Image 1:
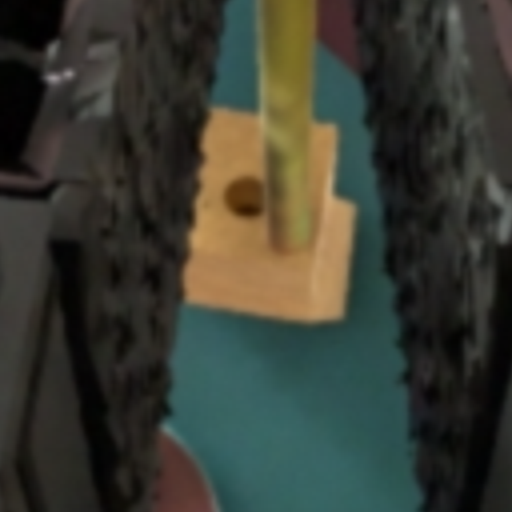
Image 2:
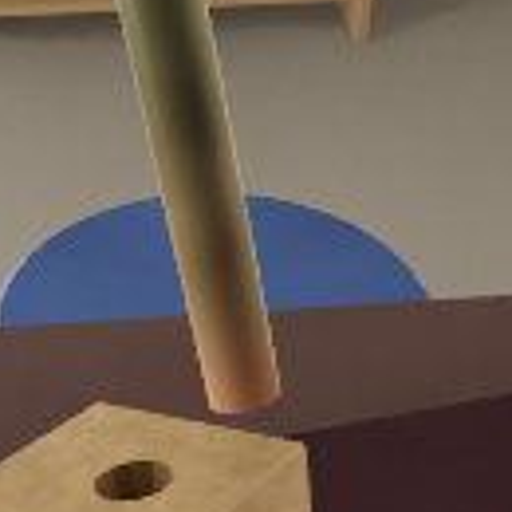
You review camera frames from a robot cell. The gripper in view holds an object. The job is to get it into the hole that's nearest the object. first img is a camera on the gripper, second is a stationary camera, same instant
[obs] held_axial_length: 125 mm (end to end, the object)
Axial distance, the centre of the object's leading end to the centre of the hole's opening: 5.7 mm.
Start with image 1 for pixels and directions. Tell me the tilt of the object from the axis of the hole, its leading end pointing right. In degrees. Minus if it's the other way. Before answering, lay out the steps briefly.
Leading end at [287, 237]
50 mm back along its center line: [288, 70]
If it were straight, that would be at [290, 104]
The difference has a component of 0.7 px left
At about 9.07 px/mm, that's 0.7 / 9.07 = 0.1 mm
Its rear end leans asin(0.1 / 50) = 0° that way
So: 0

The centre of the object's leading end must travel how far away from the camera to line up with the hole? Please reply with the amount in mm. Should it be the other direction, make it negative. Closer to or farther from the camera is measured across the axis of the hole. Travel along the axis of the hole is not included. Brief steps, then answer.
Image 1: leading end at [287, 237], hole at [247, 197]
Image 2: leading end at [245, 398], hole at [133, 480]
Let g be the gap along the axis, d the offset away from image 1's camera, and s the offset to the right in image 1
s ≈ 5.7 mm
In image 1 it looks -6.5 mm out along the axis: 0.34 g + 0.94 d - 0.04 s = -6.5
In image 2 it looks 4.9 mm out along the axis: 0.88 g + 0.26 d + 0.38 s = 4.9
Solving: g = 5.7 mm, d = -8.7 mm
So: 8.7

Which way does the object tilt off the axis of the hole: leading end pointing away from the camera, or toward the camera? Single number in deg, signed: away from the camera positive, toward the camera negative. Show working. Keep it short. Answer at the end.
If it were straight, the object would be seen about 18° from end-on
It's seen about 23° from end-on
Its rear end leans 23 - 18 = 5° away from the camera, so its leading end points toward the camera
So: -5

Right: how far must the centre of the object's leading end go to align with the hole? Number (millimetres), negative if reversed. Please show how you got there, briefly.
Leading end at [287, 237], hole at [247, 197]
Gap along the axis ≈ 5.7 mm
Pushed straight in, it lands at [287, 249]
Its miss has a component of 38.9 px right
Scale that way ≈ 6.83 px/mm
Offset = 38.9 / 6.83 = 5.7 mm
So: -5.7
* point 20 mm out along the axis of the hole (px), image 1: [244, 150]
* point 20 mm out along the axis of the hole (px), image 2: [88, 247]
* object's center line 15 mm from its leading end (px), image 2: [207, 215]
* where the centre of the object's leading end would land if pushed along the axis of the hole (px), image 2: [252, 458]
